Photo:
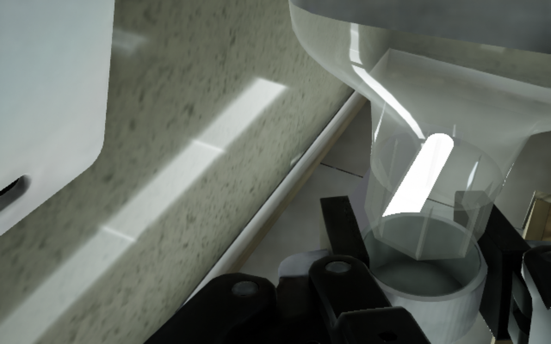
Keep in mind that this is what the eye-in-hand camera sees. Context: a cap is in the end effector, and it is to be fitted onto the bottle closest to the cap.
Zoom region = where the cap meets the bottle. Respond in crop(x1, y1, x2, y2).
crop(331, 124, 551, 344)
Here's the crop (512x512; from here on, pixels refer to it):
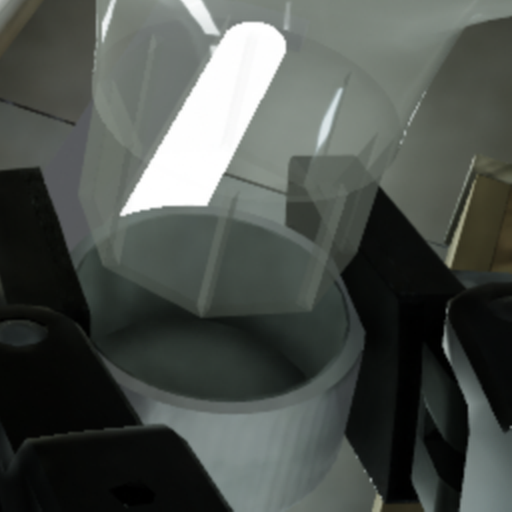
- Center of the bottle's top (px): (214, 223)
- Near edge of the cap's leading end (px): (181, 409)
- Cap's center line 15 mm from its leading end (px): (193, 405)
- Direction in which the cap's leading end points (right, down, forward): [-0.03, -0.81, -0.59]
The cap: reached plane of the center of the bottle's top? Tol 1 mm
No
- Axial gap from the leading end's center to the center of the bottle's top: 14 mm
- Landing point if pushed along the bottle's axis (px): (236, 190)
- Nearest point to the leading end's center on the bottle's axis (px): (186, 334)
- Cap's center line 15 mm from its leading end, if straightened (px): (182, 403)
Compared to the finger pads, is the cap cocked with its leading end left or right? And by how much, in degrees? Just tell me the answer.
0 deg
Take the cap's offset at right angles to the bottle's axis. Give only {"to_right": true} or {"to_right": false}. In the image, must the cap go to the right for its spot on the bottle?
{"to_right": false}
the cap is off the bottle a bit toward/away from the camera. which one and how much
away, 5 mm
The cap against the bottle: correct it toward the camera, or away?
toward the camera
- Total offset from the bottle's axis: 6 mm
